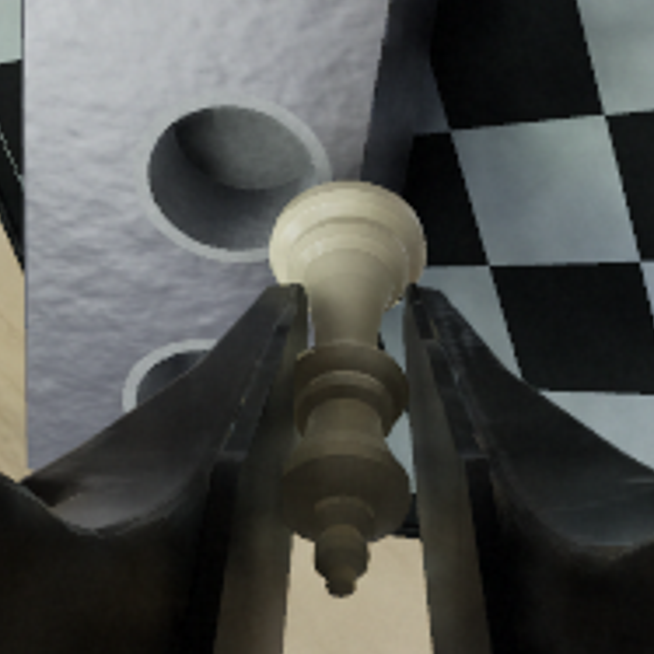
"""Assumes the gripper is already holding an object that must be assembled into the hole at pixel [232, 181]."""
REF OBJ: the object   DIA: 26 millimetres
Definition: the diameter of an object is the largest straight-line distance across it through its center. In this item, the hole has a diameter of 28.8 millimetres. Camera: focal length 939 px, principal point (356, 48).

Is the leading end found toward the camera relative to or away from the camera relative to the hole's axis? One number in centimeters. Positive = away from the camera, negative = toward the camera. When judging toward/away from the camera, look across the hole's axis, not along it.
0.58
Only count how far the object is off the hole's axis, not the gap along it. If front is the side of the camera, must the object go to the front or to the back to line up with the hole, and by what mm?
To the front, 5.8 mm.
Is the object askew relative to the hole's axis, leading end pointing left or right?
left
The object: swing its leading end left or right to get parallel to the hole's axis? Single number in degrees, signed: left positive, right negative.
-2
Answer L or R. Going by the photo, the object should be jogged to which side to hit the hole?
L
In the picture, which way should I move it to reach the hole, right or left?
left
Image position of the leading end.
(348, 243)
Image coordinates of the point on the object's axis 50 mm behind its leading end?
(342, 501)
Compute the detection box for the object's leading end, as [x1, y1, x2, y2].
[272, 179, 424, 302]
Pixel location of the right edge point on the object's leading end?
(423, 254)
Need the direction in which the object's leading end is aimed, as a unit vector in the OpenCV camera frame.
[0.01, -0.44, 0.90]
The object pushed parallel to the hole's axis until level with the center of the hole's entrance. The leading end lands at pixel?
(349, 229)
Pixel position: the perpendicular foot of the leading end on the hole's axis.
(228, 194)
